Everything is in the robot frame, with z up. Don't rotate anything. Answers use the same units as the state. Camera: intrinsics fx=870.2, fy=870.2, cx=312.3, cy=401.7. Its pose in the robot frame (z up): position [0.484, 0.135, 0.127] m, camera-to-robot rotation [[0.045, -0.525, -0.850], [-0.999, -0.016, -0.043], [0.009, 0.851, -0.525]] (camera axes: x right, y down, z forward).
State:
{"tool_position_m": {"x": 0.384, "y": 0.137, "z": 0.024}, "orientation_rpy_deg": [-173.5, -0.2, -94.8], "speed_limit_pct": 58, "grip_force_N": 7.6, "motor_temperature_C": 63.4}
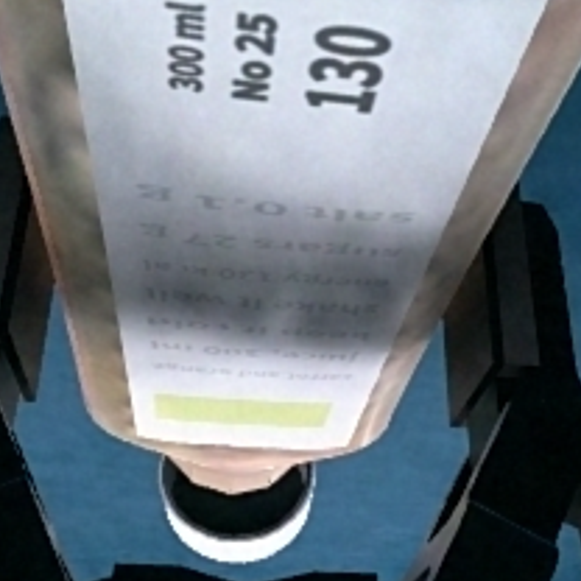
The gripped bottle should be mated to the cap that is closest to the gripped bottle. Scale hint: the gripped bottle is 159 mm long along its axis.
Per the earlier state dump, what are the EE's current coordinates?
{"x": 0.384, "y": 0.137, "z": 0.024}

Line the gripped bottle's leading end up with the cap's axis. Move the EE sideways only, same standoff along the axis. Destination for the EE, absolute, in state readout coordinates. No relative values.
{"x": 0.384, "y": 0.137, "z": 0.026}
